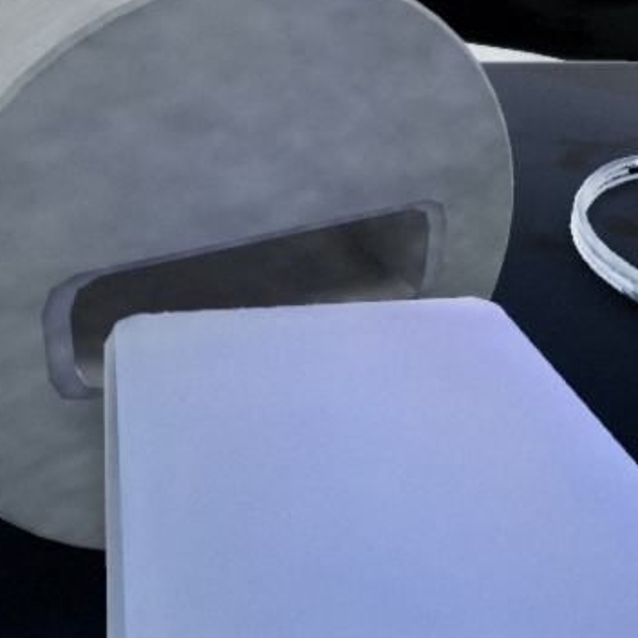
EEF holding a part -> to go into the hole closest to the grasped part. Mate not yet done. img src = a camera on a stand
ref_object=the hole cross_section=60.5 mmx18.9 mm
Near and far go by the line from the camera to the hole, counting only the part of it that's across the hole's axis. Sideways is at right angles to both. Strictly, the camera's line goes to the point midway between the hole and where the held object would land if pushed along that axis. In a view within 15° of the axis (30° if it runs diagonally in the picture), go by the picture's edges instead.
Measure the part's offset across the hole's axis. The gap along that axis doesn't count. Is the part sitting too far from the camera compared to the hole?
Yes
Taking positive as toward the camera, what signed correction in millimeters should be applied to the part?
+1.4 mm
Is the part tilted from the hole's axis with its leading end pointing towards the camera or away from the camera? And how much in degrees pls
11° away
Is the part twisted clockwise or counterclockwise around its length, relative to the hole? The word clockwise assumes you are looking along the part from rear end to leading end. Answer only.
Clockwise
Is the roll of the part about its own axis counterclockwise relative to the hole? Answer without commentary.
No
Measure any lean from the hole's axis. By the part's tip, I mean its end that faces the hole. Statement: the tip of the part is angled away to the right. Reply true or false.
true
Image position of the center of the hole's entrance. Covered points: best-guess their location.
(272, 291)
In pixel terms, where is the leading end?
(312, 341)
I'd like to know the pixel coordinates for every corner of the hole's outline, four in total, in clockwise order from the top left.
(66, 283), (432, 203), (422, 296), (78, 397)
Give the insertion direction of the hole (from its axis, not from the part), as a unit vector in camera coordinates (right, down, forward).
[-0.56, -0.39, 0.73]
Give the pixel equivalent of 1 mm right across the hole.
6.4
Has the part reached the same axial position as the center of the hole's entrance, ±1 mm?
No
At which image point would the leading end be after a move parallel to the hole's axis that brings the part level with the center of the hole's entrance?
(273, 299)
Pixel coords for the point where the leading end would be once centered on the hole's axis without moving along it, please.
(311, 332)
